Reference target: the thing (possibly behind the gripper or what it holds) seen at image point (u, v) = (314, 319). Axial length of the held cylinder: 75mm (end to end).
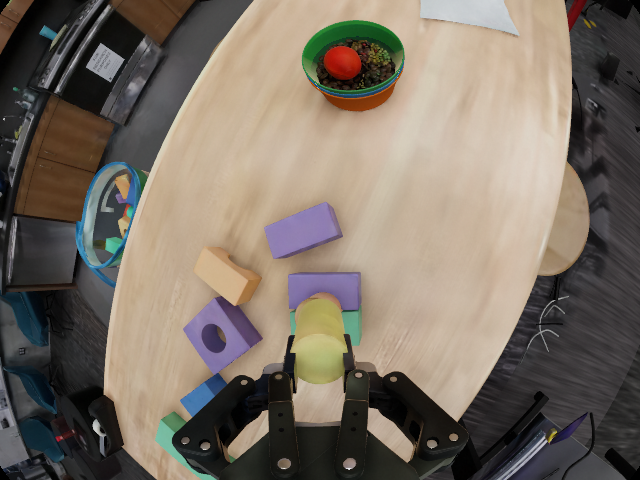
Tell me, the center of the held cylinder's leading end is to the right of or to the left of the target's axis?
right
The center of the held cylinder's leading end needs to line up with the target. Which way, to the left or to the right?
left
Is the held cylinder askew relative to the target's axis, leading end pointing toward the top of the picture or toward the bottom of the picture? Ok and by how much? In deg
8° up
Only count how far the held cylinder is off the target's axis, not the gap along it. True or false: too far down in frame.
False
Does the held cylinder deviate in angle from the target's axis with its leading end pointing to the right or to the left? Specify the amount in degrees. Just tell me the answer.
12° left
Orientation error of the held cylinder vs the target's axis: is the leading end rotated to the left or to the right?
left
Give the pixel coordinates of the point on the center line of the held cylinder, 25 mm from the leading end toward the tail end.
x=320, y=330
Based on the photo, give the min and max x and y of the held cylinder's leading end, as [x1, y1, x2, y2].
[299, 298, 341, 337]
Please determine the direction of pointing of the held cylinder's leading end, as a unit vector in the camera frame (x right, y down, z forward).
[0.01, -0.09, 1.00]
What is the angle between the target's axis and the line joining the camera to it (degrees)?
20
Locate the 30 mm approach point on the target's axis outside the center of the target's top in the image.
x=305, y=327
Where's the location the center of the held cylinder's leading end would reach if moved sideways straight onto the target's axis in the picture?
x=312, y=320
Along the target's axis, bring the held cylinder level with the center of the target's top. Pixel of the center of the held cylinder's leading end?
x=322, y=316
